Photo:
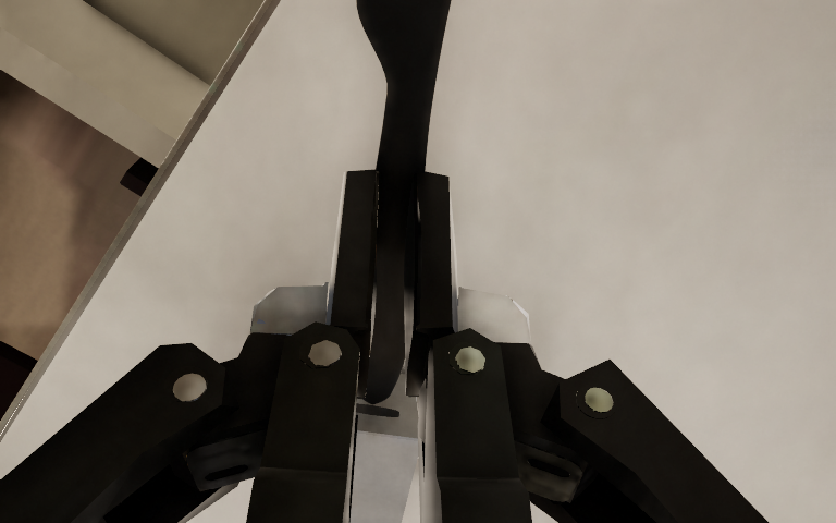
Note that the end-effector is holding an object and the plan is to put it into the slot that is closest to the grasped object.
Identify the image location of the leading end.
(373,400)
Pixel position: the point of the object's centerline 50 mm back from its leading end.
(387,261)
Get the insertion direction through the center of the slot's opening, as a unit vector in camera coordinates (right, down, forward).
[-0.21, 0.91, 0.37]
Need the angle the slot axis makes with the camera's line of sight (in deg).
57.4 degrees
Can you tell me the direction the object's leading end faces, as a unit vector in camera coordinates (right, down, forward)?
[-0.10, 0.70, 0.70]
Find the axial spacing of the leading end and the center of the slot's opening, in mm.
1.7 mm
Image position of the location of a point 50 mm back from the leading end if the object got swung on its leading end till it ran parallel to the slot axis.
(413,216)
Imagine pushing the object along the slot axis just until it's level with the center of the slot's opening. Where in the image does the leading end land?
(371,405)
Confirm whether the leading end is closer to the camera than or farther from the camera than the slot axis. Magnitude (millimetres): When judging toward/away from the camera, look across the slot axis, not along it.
Farther, 1.9 mm
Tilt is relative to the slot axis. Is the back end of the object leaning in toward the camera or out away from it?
toward
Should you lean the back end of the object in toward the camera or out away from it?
away
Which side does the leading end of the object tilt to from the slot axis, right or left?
Right
